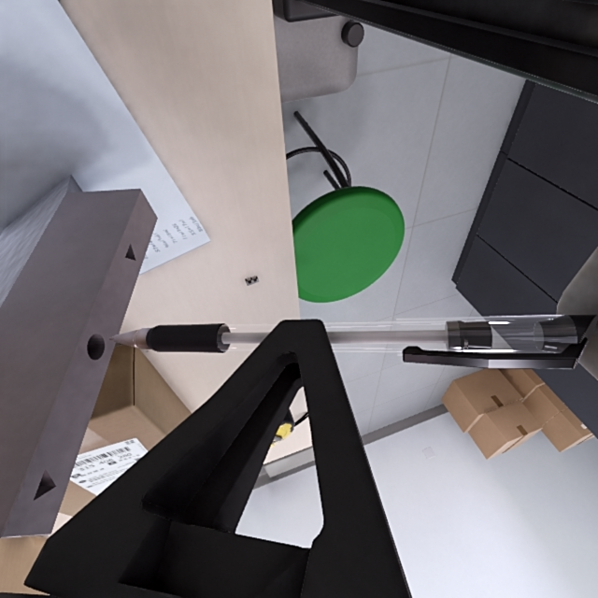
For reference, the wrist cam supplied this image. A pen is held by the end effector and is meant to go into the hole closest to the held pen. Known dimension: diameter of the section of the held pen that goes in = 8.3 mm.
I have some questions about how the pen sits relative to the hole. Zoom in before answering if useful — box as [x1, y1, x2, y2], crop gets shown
[0, 250, 180, 430]
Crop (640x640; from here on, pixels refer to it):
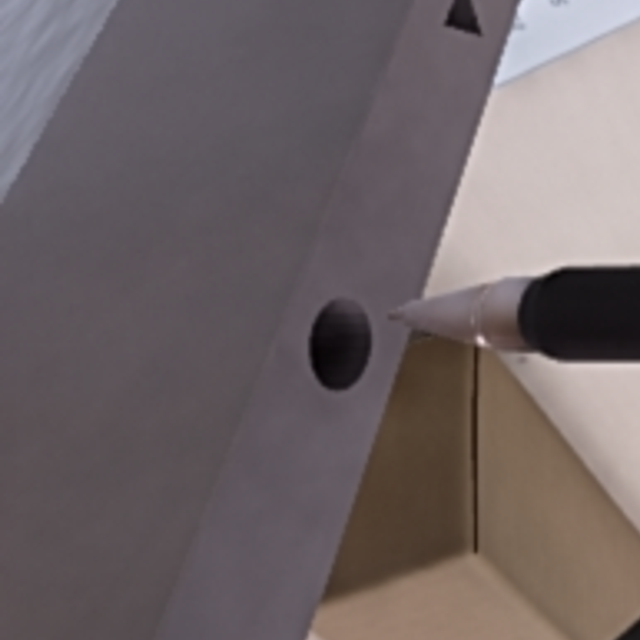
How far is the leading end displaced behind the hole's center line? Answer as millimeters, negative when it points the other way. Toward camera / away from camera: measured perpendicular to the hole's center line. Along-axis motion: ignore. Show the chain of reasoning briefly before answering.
Leading end at x=390, y=315, hole at x=341, y=344
Gap along the axis ≈ 10.9 mm
Pushed straight in, it lands at x=301, y=317
Its miss has a component of 41.5 px toward the viewer
Scale that way ≈ 5.83 px/mm
Offset = 41.5 / 5.83 = 7.1 mm
Answer: -7.1
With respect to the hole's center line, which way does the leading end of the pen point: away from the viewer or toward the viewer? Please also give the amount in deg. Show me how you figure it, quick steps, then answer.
If it were straight, the pen would be seen about 56° from end-on
It's seen about 43° from end-on
Its rear end leans 56 - 43 = 13° toward the viewer, so its leading end points away from the viewer
Answer: 13° away
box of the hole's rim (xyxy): [308, 297, 371, 392]
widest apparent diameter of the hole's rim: 95 px
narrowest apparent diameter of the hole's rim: 63 px
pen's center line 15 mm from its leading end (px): x=494, y=314
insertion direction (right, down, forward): [-1.00, 0.03, 0.08]
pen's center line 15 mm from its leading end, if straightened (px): x=515, y=311
